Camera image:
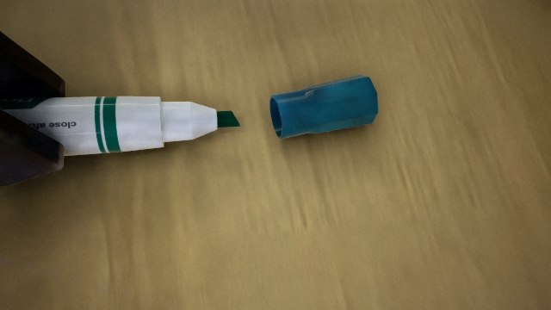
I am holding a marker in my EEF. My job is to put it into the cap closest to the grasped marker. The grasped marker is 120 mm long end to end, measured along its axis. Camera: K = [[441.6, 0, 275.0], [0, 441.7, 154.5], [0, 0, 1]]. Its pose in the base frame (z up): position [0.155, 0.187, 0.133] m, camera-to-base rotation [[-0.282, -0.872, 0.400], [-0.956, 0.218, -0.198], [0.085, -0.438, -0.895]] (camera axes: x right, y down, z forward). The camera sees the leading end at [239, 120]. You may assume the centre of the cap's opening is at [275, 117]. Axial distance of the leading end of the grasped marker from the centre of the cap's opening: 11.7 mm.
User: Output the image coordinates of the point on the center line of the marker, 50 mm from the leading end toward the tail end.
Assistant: [75, 129]

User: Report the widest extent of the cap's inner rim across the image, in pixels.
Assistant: 40 px

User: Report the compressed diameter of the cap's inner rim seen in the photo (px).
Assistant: 9 px

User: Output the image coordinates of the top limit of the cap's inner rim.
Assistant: [271, 97]

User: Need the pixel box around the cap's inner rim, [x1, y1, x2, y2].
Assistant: [270, 97, 281, 136]

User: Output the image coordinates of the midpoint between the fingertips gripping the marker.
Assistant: [37, 132]

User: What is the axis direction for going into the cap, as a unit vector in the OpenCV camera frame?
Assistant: [0.95, -0.21, 0.21]

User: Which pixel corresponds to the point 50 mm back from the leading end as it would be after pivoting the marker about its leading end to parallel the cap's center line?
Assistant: [78, 153]

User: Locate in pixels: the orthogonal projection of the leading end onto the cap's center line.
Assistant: [241, 124]

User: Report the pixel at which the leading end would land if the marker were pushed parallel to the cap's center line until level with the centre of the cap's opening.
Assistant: [274, 113]

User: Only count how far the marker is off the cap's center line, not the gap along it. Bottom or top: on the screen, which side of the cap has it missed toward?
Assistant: top

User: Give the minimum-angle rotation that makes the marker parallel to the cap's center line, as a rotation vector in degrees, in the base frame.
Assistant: [-3, 0, 8]

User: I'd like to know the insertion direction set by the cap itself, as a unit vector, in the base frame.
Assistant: [0.00, -1.00, -0.01]

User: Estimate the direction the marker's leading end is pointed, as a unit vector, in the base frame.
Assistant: [-0.14, -0.99, -0.07]

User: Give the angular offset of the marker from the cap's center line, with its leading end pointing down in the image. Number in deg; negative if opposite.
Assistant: 9

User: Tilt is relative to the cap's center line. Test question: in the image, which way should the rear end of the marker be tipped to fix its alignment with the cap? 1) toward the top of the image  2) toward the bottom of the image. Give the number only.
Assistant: 2

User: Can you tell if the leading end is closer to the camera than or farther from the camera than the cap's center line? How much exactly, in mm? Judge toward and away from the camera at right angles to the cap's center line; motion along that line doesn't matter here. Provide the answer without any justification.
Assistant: Farther, 1 mm

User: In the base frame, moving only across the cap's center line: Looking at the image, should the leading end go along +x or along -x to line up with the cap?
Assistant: -x
